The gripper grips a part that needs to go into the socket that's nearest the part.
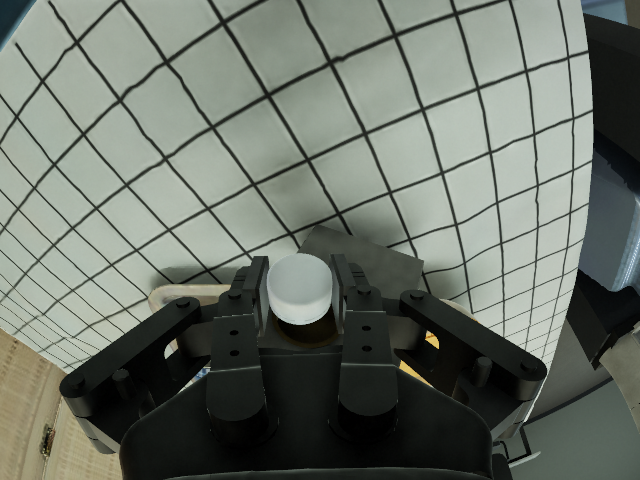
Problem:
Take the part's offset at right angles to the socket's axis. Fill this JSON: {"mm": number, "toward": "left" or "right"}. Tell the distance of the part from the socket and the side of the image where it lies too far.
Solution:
{"mm": 5, "toward": "left"}
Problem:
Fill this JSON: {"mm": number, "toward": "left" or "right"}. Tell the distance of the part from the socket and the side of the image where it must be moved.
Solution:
{"mm": 5, "toward": "right"}
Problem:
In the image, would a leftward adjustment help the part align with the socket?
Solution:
No
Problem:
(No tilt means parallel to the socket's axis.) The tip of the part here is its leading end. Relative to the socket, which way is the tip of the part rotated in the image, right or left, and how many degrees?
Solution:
Right, 5 degrees
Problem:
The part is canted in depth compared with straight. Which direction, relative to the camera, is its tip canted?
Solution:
Away from the camera
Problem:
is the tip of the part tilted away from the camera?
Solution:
yes
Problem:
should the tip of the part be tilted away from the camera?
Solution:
no
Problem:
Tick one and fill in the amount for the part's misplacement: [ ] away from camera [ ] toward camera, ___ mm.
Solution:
Away from camera, 1 mm
